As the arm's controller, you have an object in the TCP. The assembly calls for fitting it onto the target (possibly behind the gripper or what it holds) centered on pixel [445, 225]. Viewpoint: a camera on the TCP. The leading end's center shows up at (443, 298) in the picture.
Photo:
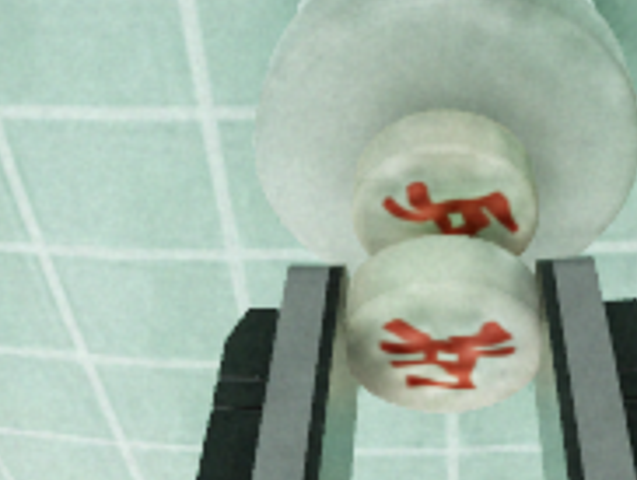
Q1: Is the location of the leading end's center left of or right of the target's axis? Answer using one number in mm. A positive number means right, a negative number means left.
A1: 0
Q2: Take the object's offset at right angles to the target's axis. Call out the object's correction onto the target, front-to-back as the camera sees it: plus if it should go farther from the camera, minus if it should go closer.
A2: -4 mm
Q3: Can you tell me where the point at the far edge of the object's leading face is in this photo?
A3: (444, 358)
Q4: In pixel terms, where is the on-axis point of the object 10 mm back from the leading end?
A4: (444, 359)
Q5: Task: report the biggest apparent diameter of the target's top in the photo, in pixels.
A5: 186 px
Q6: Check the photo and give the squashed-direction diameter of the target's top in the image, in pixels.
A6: 136 px
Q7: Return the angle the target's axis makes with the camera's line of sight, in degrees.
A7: 43°
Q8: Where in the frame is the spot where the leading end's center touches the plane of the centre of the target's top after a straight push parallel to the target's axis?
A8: (442, 249)
